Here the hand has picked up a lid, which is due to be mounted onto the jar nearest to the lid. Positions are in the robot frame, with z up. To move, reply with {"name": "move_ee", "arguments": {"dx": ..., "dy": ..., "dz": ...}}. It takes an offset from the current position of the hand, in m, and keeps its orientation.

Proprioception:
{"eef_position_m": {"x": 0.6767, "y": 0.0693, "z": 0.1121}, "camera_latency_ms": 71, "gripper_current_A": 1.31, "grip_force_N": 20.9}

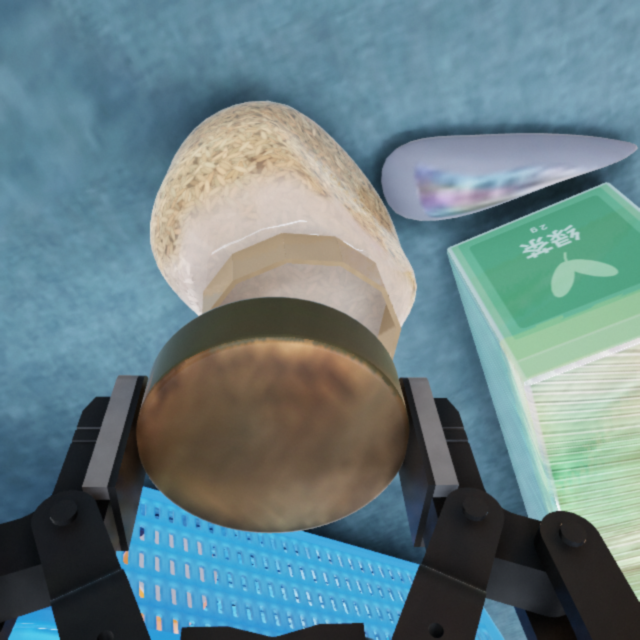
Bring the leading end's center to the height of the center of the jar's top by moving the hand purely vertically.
{"name": "move_ee", "arguments": {"dx": 0.0000, "dy": 0.0000, "dz": -0.0207}}
